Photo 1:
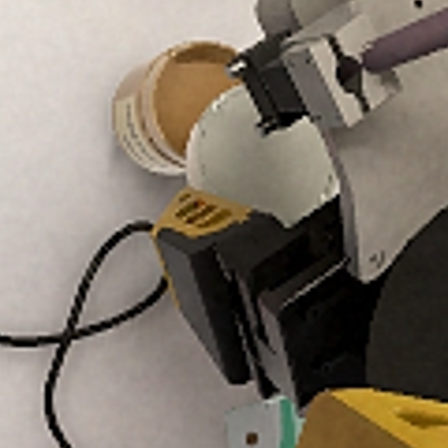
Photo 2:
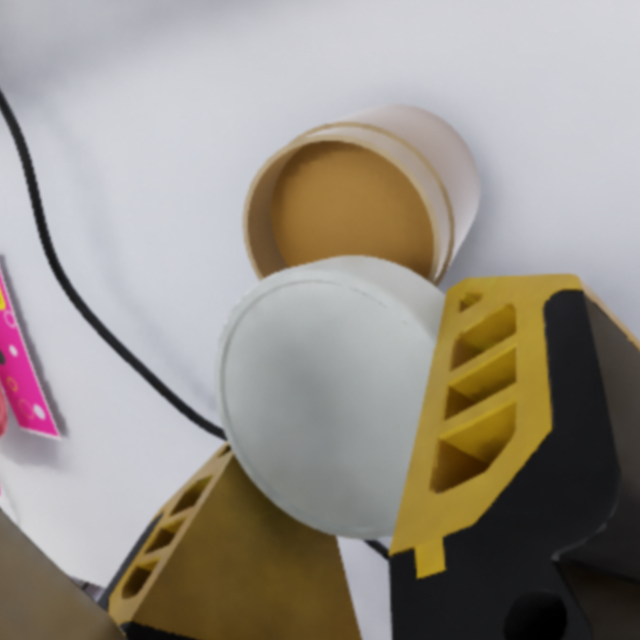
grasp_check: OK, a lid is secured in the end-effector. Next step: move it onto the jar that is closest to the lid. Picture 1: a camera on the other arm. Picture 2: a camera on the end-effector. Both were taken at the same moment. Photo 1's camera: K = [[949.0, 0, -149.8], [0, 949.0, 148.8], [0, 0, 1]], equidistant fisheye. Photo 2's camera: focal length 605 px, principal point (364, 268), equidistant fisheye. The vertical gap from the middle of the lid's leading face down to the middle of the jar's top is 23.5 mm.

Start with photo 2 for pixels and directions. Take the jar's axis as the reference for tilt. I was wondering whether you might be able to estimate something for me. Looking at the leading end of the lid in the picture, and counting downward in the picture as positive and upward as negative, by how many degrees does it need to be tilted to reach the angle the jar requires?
-11°

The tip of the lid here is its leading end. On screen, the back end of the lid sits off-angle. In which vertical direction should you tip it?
Down

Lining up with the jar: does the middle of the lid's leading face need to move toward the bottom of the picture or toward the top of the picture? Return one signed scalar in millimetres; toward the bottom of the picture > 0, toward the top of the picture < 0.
-22.5
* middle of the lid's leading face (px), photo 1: (257, 166)
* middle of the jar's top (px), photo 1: (209, 103)
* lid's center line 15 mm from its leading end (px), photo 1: (268, 155)
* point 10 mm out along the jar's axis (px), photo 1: (218, 100)
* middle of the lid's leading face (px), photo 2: (362, 388)
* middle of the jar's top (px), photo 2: (335, 239)
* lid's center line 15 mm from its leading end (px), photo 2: (324, 414)
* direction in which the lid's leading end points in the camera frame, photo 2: [0.46, -0.15, 0.88]
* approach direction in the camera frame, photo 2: [0.31, -0.35, 0.88]
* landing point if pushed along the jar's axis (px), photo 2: (394, 336)
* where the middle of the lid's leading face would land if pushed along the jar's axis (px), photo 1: (233, 168)

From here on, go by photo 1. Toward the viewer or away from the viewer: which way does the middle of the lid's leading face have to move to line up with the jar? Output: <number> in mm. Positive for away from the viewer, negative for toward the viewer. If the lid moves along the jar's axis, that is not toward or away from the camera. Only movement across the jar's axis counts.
-5.2

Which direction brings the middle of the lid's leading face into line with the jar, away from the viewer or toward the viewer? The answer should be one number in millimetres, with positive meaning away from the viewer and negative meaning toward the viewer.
-5.2
